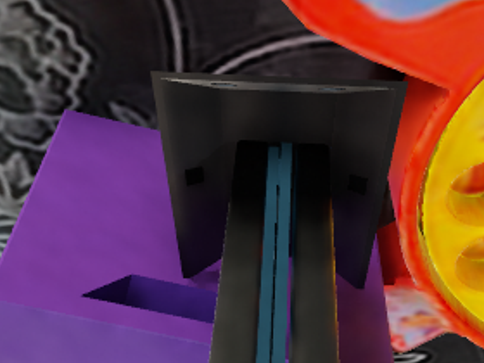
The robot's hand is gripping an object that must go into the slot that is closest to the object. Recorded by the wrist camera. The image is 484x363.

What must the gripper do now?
Tilt the object's tail end 11.6° right and 15.2° away from the camera, pivoting on its leading end. Move the object 18.2 mm left and 12.8 mm towards the camera. Then push it straight in.
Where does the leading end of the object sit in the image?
(273, 267)
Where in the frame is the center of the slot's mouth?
(176, 299)
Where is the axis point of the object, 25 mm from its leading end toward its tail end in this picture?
(274, 205)
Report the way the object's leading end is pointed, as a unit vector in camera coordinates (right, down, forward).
[0.03, 0.68, 0.73]
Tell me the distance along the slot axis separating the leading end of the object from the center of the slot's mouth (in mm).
6.8
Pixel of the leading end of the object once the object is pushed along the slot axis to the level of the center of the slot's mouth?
(265, 286)
